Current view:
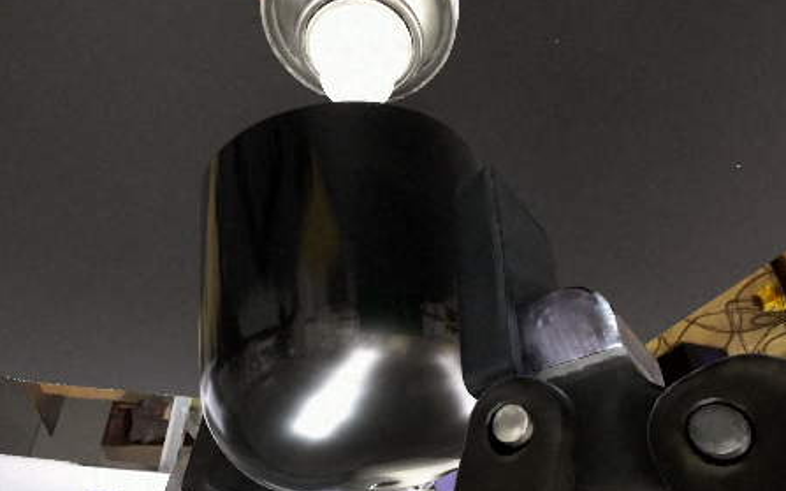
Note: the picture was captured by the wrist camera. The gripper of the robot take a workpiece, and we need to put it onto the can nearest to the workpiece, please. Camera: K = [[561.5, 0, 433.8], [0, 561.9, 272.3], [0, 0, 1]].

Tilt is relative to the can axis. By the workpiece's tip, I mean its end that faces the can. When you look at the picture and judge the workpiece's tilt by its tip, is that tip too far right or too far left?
The tip is too far left.
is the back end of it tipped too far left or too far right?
right
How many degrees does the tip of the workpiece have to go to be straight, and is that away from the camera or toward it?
4°, away from the camera
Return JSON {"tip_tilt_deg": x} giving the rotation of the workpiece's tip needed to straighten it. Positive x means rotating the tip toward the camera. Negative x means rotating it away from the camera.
{"tip_tilt_deg": -4}
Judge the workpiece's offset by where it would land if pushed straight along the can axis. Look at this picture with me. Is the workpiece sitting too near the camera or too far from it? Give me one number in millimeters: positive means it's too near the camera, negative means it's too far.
+2.4 mm
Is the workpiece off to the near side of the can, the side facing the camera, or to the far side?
near
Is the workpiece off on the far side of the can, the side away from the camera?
No
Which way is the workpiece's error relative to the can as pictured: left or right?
Left
